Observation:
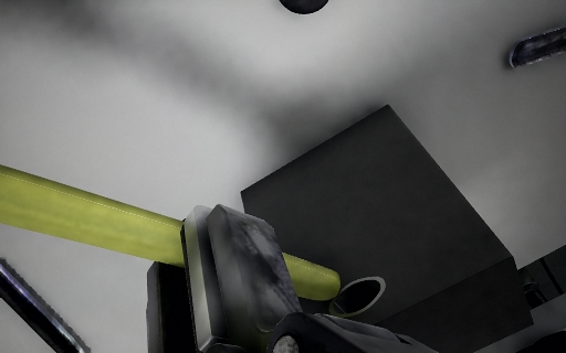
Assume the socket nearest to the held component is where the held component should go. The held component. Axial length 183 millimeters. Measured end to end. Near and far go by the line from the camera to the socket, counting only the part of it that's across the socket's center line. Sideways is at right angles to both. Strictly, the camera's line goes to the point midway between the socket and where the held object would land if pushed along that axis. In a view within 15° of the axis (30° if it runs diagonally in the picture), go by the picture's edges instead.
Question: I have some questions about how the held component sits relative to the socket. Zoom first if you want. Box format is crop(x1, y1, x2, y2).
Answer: crop(270, 223, 400, 353)
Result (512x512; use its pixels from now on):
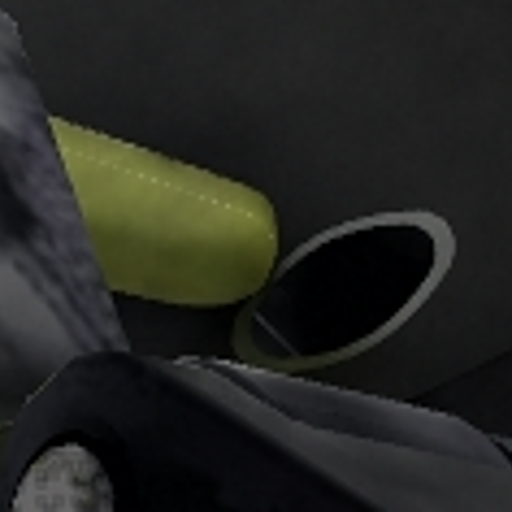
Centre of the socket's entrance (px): (341, 290)
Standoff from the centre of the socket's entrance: 0.20 cm
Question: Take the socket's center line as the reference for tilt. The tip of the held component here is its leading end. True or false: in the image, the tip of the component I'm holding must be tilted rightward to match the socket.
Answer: False
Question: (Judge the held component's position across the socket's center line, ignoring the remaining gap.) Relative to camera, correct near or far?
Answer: Near
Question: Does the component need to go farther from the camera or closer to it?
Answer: Closer to the camera, by 7.1 mm.
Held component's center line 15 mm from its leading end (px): (110, 217)
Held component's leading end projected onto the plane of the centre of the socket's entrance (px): (255, 266)
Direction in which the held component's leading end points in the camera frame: [0.76, 0.34, 0.55]
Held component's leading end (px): (246, 256)
